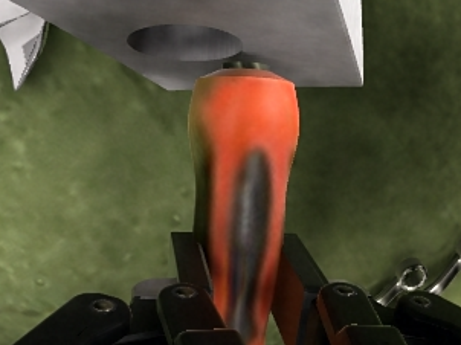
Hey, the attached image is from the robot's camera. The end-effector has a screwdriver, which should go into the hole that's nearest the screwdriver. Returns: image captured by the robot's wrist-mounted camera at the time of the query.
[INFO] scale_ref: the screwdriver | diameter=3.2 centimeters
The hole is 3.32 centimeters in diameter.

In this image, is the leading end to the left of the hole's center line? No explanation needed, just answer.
no
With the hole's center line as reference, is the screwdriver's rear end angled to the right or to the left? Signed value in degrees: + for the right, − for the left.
0
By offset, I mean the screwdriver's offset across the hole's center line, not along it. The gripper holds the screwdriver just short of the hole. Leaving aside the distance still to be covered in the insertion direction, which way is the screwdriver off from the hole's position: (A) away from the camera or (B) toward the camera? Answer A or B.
A
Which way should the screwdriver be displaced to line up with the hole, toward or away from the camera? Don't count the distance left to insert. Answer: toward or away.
toward
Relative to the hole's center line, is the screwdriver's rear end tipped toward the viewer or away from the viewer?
away
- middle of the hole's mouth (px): [185, 44]
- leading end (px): [245, 65]
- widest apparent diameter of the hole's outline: 117 px
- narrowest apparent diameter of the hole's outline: 36 px
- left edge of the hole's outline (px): [127, 42]
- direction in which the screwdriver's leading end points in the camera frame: [0.03, -0.99, -0.13]
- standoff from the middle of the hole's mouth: 4.4 mm
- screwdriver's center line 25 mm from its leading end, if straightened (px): [242, 150]
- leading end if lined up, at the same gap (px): [184, 58]
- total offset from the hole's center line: 17.8 mm
